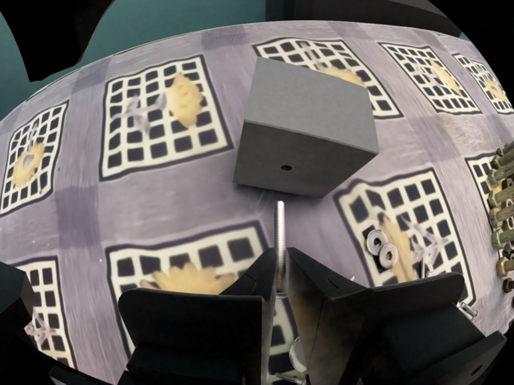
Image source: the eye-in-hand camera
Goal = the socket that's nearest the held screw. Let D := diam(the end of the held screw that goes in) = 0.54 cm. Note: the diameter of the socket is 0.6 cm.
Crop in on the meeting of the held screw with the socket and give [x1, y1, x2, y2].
[210, 140, 350, 280]
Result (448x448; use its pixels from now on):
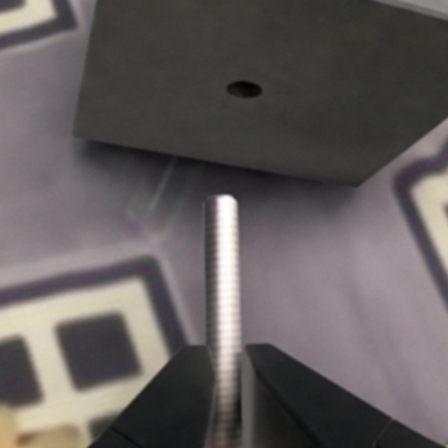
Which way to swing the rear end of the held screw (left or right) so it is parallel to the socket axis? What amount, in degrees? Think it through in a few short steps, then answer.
Leading end at (219, 198)
30 mm back along its center line: (223, 386)
If it were straight, that would be at (200, 385)
The difference has a component of 23.9 px right
At about 6.58 px/mm, that's 23.9 / 6.58 = 3.6 mm
Its rear end leans asin(3.6 / 30) = 7° that way, so its leading end points left
Answer: 7° left
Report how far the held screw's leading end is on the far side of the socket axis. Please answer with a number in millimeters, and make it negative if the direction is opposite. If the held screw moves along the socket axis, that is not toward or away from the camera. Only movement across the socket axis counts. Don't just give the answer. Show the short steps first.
Leading end at (219, 198), socket at (244, 89)
Gap along the axis ≈ 18.5 mm
Pushed straight in, it lands at (229, 95)
Its miss has a component of 7.2 px to the far side
Scale that way ≈ 2.7 px/mm
Offset = 7.2 / 2.7 = 2.7 mm
Answer: 2.7
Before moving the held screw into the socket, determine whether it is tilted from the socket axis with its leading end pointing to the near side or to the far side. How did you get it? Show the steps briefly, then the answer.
If it were straight, the held screw would be seen about 71° from end-on
It's seen about 75° from end-on
Its rear end leans 75 - 71 = 4° to the far side, so its leading end points to the near side
Answer: near side
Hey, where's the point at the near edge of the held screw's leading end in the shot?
(220, 193)
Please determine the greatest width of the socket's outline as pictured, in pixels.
37
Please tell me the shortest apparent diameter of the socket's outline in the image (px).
17
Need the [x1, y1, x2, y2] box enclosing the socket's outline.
[225, 81, 262, 98]
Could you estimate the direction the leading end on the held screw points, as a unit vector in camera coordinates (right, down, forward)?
[0.00, -0.95, 0.30]
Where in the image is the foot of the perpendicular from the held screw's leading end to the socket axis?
(235, 194)
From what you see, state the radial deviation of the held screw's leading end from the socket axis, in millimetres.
3.6
